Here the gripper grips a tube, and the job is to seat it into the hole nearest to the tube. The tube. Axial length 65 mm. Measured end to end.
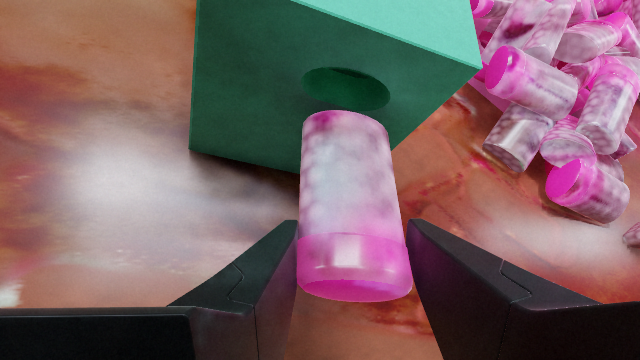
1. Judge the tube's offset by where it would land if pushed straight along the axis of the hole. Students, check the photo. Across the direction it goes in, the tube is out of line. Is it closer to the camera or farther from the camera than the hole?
Farther

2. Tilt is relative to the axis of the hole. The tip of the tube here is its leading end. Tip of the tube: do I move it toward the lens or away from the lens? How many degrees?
Toward the lens, 7°

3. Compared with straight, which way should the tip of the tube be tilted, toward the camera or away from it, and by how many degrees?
Toward the camera, 7°

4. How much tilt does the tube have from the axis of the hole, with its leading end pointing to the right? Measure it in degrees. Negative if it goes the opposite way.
-4

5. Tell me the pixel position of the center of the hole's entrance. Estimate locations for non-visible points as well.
(347, 89)

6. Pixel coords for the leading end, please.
(347, 128)

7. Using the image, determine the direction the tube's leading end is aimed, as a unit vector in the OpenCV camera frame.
[0.00, -0.84, 0.55]

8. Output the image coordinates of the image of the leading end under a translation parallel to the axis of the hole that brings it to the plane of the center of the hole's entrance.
(348, 104)
